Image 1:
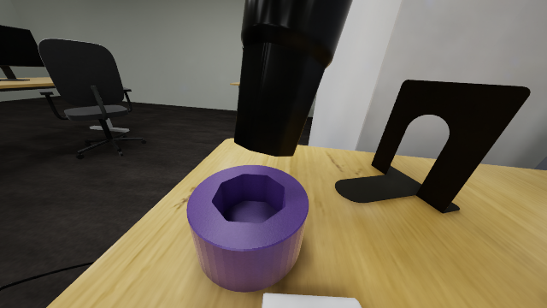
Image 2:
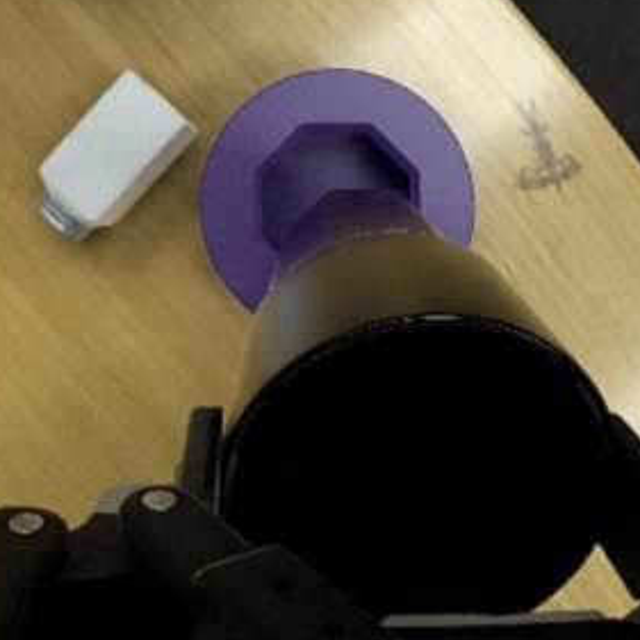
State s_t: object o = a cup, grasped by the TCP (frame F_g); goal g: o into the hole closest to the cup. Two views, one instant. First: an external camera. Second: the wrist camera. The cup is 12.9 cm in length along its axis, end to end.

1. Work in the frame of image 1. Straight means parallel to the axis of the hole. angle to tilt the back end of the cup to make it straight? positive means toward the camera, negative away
+13°

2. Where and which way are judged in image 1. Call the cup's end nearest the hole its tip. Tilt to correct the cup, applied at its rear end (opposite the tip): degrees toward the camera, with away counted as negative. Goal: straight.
13°

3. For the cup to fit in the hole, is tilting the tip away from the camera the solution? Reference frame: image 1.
Yes

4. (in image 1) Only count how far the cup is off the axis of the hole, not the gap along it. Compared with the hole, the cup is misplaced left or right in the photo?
Right

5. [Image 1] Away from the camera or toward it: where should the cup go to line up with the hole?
Toward it

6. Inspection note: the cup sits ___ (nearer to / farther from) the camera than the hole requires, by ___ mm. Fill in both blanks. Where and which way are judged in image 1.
Farther from, 18 mm

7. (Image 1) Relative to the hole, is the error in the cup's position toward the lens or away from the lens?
Away from the lens

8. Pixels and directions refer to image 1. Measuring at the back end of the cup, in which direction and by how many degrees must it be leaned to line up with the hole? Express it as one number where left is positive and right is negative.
+11°

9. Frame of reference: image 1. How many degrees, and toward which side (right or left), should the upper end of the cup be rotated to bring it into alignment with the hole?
11° to the left
